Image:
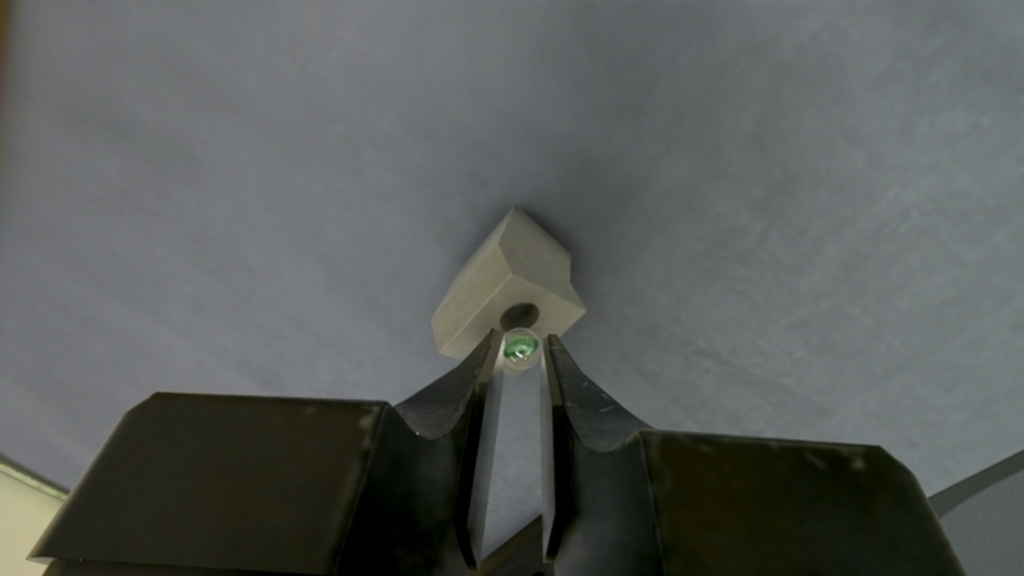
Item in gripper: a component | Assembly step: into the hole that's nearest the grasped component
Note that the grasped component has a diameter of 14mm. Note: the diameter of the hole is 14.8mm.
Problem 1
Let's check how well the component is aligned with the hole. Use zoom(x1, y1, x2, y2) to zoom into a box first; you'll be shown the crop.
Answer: zoom(470, 270, 570, 370)
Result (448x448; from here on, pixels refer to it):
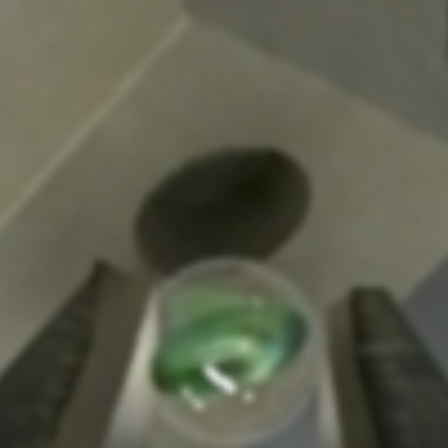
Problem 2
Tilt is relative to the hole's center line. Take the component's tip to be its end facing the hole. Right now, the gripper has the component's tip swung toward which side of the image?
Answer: Right
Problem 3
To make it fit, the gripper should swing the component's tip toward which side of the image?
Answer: Left
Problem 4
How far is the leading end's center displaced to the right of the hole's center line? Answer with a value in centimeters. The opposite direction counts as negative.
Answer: -0.33
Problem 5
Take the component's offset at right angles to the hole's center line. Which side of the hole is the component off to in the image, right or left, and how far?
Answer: Left, 3.3 mm
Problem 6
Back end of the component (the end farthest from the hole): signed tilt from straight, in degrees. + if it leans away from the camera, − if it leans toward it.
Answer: 9°
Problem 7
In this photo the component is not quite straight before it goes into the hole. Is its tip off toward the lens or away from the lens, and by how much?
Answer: Toward the lens, 9°
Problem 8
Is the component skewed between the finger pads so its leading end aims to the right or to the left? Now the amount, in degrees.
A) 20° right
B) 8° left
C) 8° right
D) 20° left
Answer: D
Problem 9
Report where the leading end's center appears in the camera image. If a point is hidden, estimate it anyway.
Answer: [202, 275]
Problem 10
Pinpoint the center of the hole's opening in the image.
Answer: [223, 215]
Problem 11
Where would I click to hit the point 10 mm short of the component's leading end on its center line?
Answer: [240, 386]
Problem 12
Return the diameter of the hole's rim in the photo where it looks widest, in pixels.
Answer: 187
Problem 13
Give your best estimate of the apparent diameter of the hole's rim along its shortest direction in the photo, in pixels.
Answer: 122
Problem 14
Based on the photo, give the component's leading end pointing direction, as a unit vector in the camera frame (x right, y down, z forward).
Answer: [-0.28, -0.77, 0.58]
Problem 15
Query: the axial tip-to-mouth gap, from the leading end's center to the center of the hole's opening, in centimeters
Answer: 0.45
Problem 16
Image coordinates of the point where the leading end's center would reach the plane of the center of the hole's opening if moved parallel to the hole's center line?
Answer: [185, 234]
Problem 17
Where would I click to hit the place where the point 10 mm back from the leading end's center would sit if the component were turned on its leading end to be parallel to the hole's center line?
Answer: [242, 372]
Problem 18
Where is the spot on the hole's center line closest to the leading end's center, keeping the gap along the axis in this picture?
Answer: [240, 255]
